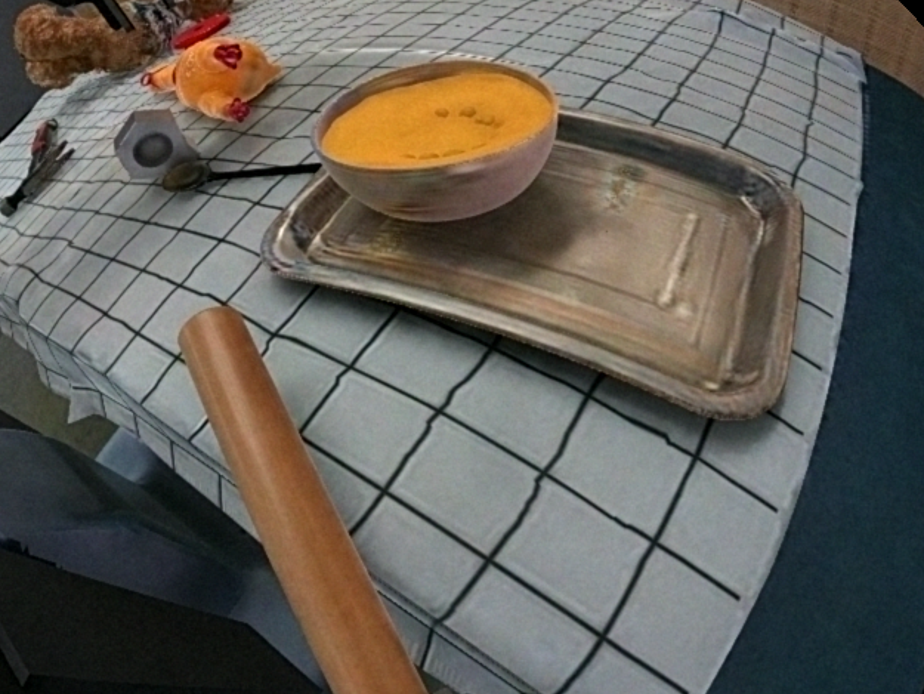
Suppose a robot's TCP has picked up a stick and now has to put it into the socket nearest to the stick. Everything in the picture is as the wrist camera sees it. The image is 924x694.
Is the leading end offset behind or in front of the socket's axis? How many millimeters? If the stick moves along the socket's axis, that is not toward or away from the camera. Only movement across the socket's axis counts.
10.1 mm in front

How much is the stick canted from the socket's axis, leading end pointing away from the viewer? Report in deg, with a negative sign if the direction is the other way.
-12

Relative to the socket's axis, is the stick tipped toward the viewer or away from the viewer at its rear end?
away

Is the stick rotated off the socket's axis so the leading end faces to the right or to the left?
left

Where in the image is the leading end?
[209, 328]

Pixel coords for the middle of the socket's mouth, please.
[152, 150]

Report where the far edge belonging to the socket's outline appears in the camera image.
[157, 166]

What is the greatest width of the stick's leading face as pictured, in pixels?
69

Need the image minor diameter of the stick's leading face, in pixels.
41

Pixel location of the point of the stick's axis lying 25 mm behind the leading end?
[230, 376]

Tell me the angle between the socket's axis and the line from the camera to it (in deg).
20

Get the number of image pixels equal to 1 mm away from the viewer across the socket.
1.1

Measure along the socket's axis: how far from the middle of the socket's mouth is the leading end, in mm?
Hard to tell at this size: probably 216 to 260 mm. A closer look would settle it.

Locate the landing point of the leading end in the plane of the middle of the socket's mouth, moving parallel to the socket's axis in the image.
[150, 138]

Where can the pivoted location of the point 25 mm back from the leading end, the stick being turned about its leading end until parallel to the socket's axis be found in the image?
[223, 370]
